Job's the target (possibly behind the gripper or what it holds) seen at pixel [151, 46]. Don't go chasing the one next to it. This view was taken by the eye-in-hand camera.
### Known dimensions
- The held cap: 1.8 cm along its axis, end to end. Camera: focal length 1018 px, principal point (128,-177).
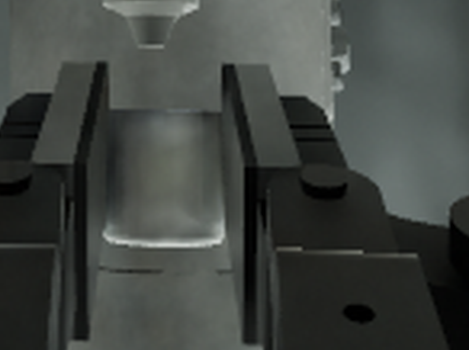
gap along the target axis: 9.9 mm
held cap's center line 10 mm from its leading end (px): (164,181)
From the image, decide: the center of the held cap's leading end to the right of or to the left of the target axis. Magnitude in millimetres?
2.1 mm right
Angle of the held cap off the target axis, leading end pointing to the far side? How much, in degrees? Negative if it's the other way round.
+1.3
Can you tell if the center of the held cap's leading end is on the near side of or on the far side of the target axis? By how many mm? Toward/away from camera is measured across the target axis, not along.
Hard to tell from this view: probably between 14.0 mm to the near side and 16.0 mm to the far side. I'd look again from closer, or from another side.
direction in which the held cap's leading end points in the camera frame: [0.01, -0.95, 0.30]
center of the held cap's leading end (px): (164,111)
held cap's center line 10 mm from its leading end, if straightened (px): (164,181)
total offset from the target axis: 3.6 mm
